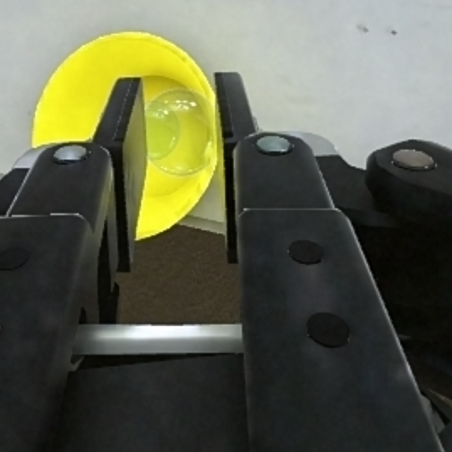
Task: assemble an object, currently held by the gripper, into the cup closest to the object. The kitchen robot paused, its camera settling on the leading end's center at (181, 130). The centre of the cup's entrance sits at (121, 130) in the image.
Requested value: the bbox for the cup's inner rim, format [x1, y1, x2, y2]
[38, 38, 211, 232]
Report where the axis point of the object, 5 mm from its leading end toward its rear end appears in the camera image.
(180, 134)
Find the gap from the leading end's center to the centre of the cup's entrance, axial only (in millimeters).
30.6 mm
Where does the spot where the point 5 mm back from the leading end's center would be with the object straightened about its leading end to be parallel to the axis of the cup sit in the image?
(176, 129)
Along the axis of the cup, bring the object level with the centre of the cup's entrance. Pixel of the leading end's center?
(206, 134)
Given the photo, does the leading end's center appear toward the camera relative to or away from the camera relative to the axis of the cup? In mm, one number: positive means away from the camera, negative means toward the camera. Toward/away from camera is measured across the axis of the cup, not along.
-25.6
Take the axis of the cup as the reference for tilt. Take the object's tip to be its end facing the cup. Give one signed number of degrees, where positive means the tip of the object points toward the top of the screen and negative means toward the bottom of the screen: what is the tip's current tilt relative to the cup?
10.1
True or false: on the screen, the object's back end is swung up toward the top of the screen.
False
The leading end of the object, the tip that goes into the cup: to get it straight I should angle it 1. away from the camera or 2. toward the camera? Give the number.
2
